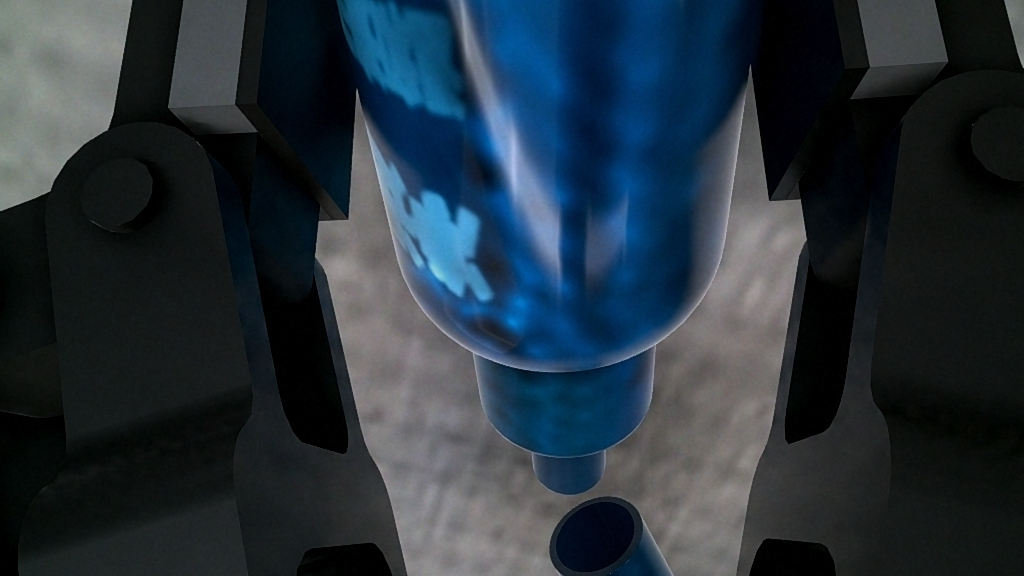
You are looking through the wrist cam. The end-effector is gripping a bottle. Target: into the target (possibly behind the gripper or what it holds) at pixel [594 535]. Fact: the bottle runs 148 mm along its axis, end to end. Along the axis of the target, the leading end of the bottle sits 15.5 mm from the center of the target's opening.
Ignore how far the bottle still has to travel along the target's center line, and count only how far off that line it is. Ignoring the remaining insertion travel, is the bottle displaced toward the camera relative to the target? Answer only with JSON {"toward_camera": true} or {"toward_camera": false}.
{"toward_camera": false}
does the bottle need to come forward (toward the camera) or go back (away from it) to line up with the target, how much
forward, 1.3 mm
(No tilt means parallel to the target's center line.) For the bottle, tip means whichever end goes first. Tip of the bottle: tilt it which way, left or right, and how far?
15° to the right
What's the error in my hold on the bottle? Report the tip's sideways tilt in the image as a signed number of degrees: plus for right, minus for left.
-15°
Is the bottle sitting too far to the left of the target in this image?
No
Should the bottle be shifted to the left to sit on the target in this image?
Yes
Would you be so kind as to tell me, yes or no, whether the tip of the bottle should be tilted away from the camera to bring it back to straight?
No
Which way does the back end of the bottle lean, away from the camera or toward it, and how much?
Toward the camera, 19 degrees.
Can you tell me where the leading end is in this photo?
(569,466)
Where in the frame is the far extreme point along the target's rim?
(579,509)
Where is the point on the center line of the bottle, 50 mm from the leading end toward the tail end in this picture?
(558,238)
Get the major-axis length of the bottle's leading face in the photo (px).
72 px
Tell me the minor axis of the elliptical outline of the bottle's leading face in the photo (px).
61 px
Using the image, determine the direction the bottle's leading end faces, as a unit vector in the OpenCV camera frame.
[0.08, 0.74, 0.67]
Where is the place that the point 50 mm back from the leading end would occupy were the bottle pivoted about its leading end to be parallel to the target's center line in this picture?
(430,227)
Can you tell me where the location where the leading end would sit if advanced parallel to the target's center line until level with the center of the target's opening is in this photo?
(603,524)
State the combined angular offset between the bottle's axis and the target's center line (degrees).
24°
